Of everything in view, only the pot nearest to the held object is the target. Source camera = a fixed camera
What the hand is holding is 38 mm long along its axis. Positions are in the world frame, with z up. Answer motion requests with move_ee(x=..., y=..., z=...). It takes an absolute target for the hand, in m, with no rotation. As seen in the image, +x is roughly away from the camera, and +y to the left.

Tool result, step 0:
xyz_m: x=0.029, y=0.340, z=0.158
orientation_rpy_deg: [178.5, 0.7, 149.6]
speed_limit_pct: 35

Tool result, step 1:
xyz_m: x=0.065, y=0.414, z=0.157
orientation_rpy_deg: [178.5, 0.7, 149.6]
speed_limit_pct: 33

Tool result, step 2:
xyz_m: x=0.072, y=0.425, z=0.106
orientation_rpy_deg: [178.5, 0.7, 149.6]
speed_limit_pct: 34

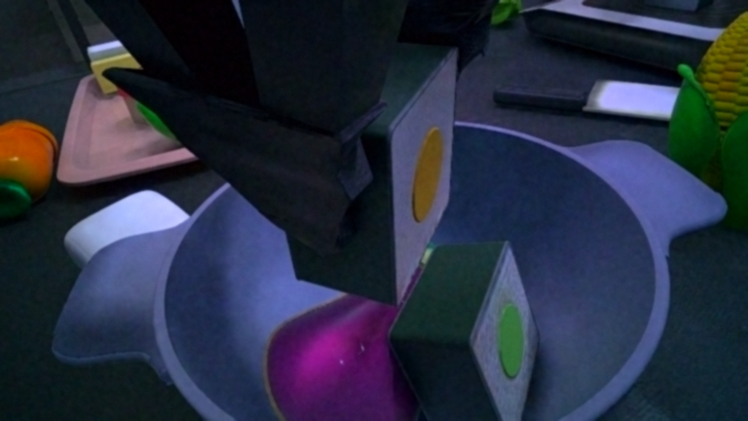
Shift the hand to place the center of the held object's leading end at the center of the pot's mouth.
move_ee(x=0.081, y=0.421, z=0.101)
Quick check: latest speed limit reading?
34%
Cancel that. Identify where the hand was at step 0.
x=0.029, y=0.340, z=0.158
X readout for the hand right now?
0.072 m
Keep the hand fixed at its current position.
move_ee(x=0.072, y=0.425, z=0.106)
